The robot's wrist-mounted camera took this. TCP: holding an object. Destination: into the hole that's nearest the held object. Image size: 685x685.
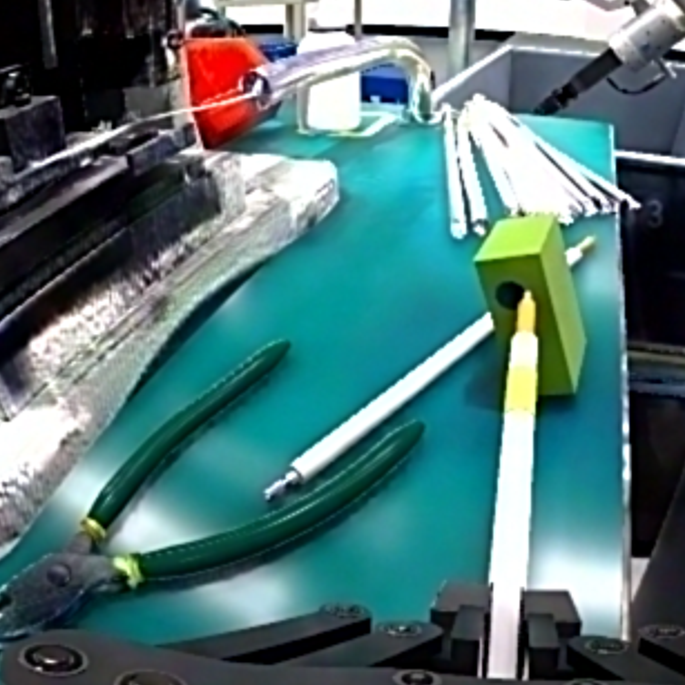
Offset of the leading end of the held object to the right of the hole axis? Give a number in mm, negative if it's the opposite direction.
4.8
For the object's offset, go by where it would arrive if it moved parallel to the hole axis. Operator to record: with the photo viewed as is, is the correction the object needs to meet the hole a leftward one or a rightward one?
Leftward
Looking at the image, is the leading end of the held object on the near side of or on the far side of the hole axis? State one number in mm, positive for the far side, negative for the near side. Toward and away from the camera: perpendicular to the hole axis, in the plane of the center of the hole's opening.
-5.0
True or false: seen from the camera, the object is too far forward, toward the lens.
True
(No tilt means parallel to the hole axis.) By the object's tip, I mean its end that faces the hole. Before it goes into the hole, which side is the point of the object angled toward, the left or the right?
It's angled toward the left.
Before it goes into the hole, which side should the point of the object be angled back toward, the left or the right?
It should be angled back toward the right.
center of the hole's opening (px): (511, 296)
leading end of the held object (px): (527, 294)
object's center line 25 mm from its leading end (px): (524, 341)
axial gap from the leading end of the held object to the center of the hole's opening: 2.7 mm
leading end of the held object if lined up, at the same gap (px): (509, 300)
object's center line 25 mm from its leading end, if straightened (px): (510, 336)
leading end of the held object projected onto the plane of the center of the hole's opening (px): (529, 290)
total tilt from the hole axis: 9.9 degrees
